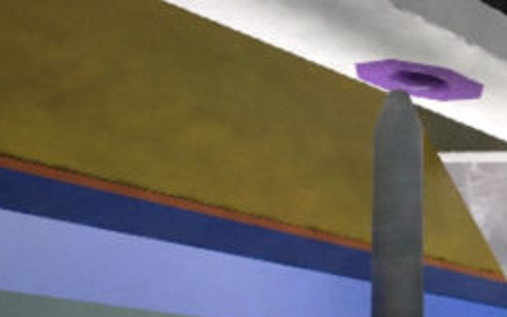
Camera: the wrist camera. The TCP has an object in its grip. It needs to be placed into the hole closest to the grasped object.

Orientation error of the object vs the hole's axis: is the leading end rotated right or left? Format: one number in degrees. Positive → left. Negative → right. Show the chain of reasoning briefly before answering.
Leading end at [398, 90]
20 mm back along its center line: [397, 261]
If it were straight, that would be at [367, 258]
The difference has a component of 30.6 px right
At about 8.73 px/mm, that's 30.6 / 8.73 = 3.5 mm
Its rear end leans asin(3.5 / 20) = 10° that way, so its leading end points left
Answer: 10

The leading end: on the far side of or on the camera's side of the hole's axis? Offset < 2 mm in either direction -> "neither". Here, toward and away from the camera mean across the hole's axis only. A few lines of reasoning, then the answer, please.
Leading end at [398, 90], hole at [419, 81]
Gap along the axis ≈ 3.7 mm
Pushed straight in, it lands at [403, 61]
Its miss has a component of 16.8 px towards the camera
Scale that way ≈ 2.1 px/mm
Offset = 16.8 / 2.1 = 8.0 mm
Answer: camera's side

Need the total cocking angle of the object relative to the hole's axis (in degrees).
10

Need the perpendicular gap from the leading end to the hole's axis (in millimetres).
8.4
